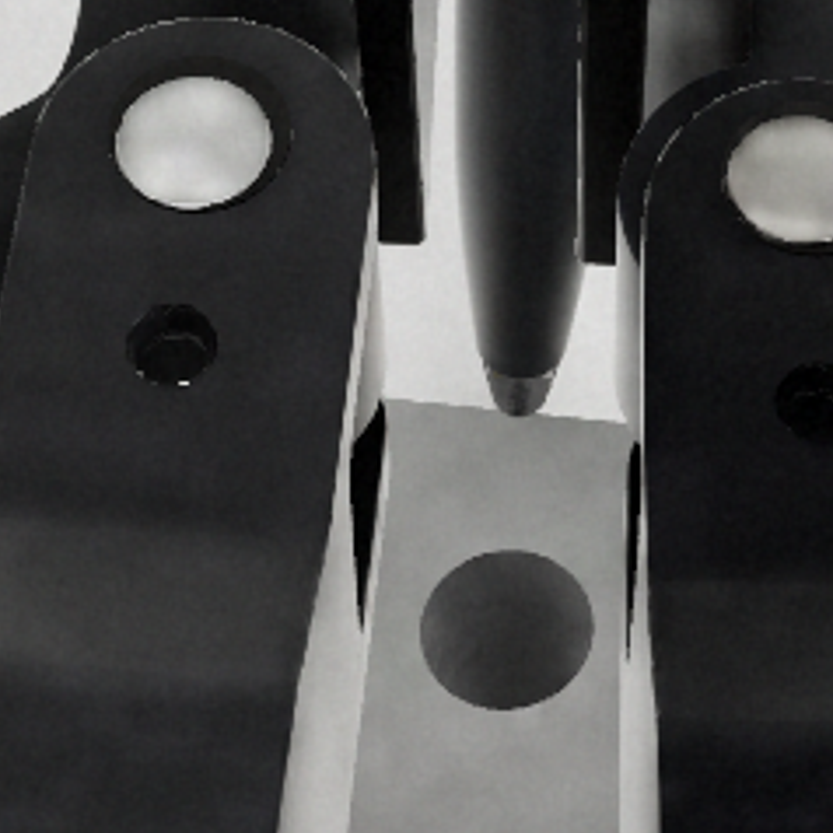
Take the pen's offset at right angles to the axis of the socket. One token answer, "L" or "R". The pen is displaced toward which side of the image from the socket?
R

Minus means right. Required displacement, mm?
3.8 mm

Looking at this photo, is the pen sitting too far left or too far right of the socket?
It's sitting too far right.

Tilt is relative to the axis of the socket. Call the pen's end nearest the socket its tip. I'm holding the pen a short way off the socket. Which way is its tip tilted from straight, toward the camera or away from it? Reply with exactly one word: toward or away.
toward

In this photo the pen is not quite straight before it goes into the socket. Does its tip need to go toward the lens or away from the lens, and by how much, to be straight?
Away from the lens, 3°

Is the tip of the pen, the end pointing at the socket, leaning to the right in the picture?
No

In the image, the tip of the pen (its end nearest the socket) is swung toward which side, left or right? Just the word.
left

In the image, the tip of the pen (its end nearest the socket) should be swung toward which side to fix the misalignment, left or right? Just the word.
right

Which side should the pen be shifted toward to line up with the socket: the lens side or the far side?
the lens side

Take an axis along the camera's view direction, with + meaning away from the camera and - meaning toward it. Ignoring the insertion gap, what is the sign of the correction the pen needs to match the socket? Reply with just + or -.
-

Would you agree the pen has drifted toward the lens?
No
